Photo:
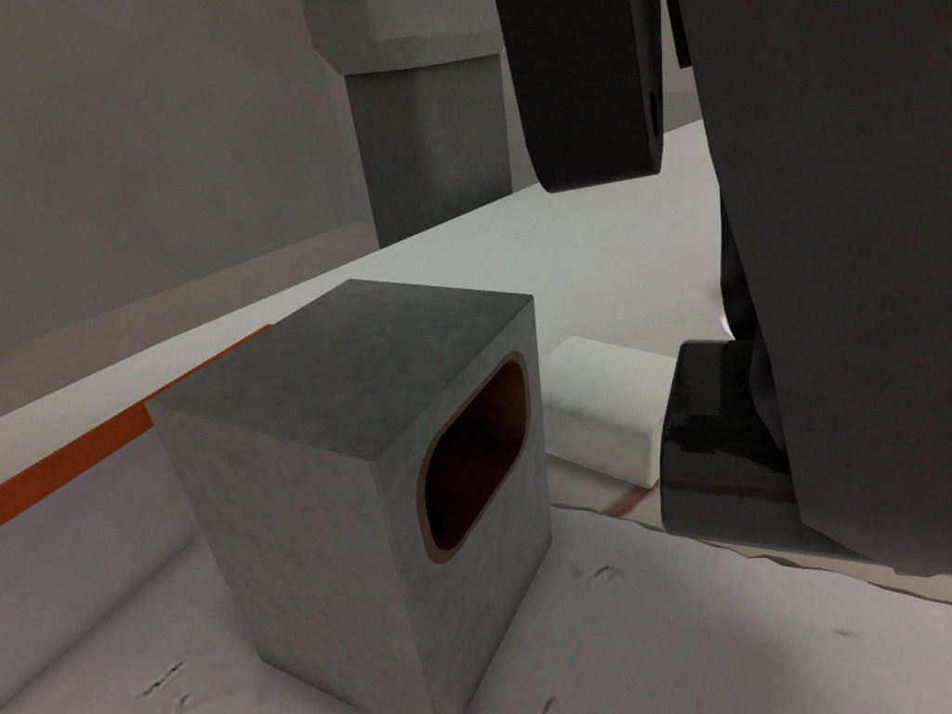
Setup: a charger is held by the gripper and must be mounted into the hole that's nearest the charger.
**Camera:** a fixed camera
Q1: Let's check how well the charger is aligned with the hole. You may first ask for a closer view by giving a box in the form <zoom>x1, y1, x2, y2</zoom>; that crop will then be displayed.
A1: <zoom>290, 160, 800, 670</zoom>
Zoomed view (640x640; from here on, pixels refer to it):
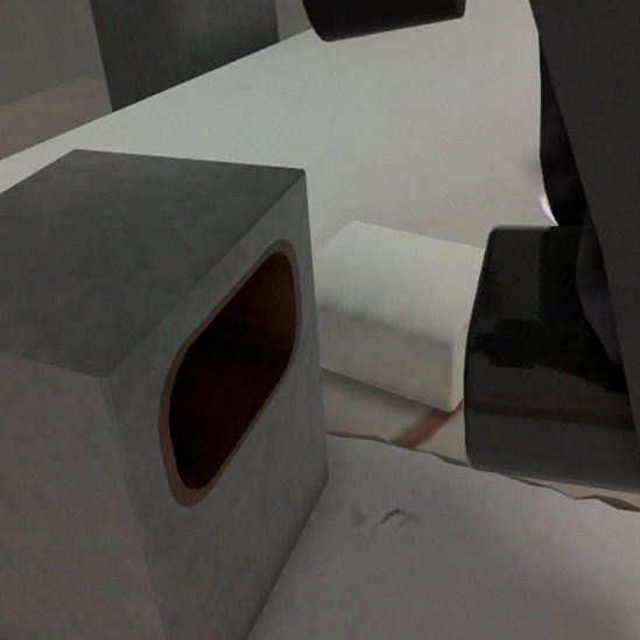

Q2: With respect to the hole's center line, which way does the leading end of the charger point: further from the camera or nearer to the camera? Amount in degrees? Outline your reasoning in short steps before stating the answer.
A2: If it were straight, the charger would be seen about 82° from end-on
It's seen about 84° from end-on
Its tail end leans 84 - 82 = 2° further from the camera, so its leading end points nearer to the camera
Final answer: nearer, 2°

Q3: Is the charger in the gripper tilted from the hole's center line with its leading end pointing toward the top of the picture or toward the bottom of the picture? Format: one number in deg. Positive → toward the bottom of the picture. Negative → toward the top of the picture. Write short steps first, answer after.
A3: Leading end at [480, 336]
10 mm back along its center line: [565, 343]
If it were straight, that would be at [564, 351]
The difference has a component of 8.6 px toward the top of the picture
At about 8.15 px/mm, that's 8.6 / 8.15 = 1.1 mm
Its tail end leans asin(1.1 / 10) = 6° that way, so its leading end points toward the bottom of the picture
Final answer: 6

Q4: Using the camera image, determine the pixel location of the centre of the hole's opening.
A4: [242, 362]

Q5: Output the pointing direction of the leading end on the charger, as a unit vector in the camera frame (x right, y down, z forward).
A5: [-0.91, -0.03, 0.41]
